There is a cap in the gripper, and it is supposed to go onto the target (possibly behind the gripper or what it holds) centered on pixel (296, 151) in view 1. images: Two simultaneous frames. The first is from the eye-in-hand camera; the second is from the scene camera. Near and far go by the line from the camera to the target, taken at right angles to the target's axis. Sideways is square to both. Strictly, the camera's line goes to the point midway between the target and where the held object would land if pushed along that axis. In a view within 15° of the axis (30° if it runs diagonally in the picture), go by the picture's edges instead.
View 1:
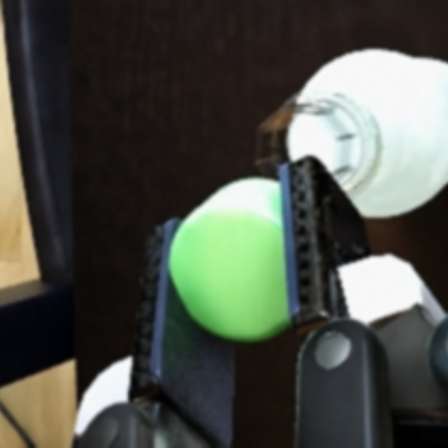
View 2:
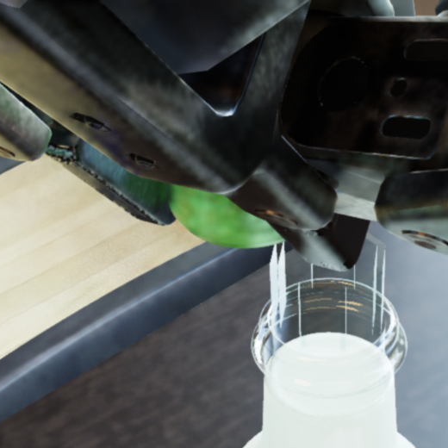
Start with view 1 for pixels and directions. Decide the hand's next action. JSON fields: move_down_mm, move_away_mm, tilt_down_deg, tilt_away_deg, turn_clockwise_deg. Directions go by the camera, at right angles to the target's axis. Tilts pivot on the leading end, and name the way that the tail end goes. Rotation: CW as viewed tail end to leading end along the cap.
{"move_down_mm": -14.6, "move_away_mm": -6.2, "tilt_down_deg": -8, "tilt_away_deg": 4, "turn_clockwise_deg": 0}

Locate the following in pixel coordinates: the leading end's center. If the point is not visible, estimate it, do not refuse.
x=261, y=242

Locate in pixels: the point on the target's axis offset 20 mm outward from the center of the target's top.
x=262, y=159

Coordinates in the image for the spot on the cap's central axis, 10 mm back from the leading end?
x=247, y=258

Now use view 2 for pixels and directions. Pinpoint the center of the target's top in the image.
x=327, y=254

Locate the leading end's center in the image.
x=250, y=193

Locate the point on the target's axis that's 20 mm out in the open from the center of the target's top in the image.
x=326, y=153

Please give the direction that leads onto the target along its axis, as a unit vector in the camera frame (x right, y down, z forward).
[0.08, 0.80, 0.60]

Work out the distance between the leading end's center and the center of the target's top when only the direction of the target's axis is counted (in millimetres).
19.5 mm

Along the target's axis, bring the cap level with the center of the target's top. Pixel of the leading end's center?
x=256, y=293

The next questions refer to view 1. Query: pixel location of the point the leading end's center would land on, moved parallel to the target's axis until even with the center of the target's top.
x=295, y=225

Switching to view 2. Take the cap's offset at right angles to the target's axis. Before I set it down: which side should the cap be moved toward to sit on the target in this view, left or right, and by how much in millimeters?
Right, 12.2 millimeters

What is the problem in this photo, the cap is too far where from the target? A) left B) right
A
